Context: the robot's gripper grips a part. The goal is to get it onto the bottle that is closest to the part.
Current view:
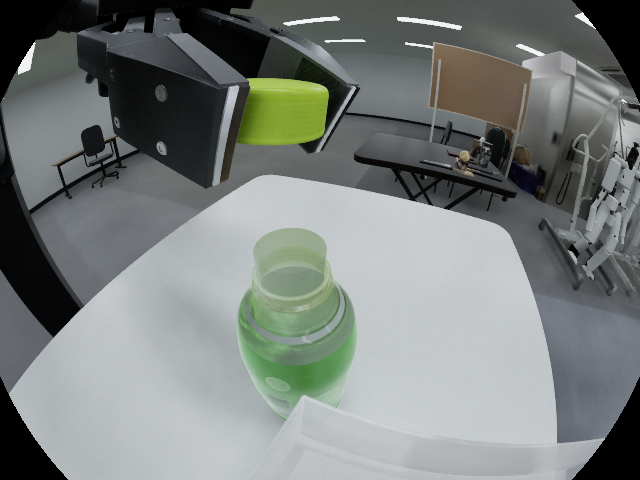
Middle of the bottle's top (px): (289, 247)
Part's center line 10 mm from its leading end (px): (270, 90)
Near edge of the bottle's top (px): (293, 273)
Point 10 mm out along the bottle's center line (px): (288, 223)
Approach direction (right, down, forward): [-0.02, 0.81, 0.59]
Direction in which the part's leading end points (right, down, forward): [-0.13, 0.73, 0.67]
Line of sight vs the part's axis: 74.0°
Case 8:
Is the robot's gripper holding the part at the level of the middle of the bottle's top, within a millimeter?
No
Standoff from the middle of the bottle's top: 40.8 mm
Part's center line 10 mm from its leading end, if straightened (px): (267, 90)
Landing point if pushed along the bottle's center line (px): (277, 247)
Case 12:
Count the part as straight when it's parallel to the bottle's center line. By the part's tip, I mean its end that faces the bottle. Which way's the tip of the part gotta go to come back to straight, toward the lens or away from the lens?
Toward
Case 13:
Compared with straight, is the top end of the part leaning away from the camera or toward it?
Toward
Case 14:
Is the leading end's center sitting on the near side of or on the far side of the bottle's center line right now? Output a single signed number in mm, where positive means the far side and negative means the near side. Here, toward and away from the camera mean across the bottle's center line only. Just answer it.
0.7
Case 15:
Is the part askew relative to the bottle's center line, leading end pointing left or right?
Left
